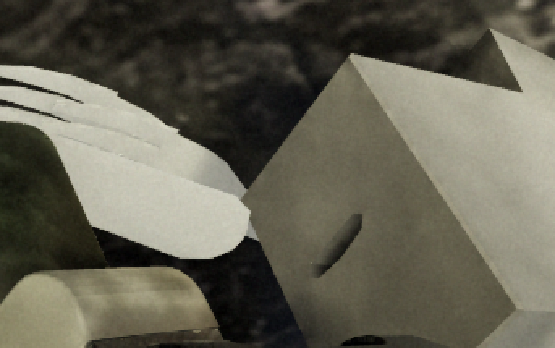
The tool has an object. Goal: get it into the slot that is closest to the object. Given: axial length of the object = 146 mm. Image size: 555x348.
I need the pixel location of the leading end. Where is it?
(239, 238)
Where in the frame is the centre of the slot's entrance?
(336, 248)
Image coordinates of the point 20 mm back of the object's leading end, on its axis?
(113, 196)
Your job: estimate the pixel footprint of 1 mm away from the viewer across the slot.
4.7
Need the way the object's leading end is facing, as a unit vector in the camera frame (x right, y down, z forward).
[0.85, 0.37, 0.38]
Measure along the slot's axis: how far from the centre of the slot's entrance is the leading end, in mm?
21.3 mm
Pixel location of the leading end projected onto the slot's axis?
(222, 237)
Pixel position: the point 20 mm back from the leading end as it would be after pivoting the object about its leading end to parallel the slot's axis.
(112, 226)
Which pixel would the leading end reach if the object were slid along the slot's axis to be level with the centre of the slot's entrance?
(354, 249)
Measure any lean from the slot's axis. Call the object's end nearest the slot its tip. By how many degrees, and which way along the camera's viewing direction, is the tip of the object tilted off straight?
3° toward the camera
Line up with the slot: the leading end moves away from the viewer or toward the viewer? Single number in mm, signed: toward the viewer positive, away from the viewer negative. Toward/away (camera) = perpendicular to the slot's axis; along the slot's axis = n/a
-3.8
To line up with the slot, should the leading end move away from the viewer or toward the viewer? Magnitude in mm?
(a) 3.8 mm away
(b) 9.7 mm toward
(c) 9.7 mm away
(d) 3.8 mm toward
a
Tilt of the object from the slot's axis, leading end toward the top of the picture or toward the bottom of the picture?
Down
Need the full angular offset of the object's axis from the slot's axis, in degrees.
11°
